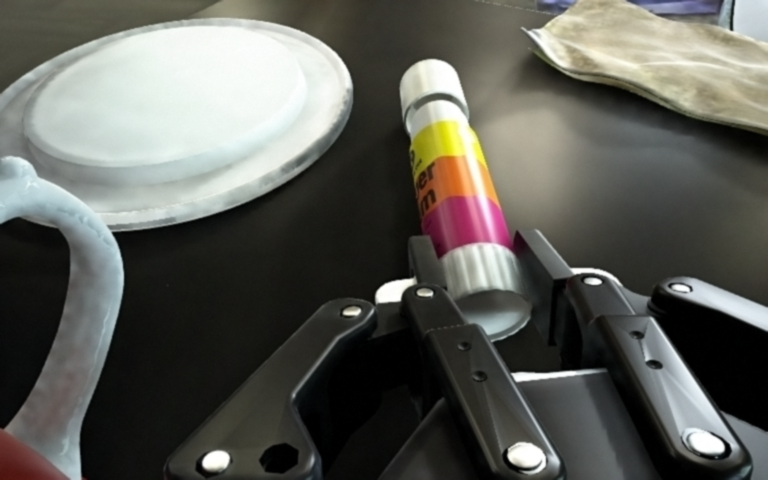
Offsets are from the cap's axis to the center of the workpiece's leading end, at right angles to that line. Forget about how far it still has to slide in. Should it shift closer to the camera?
No
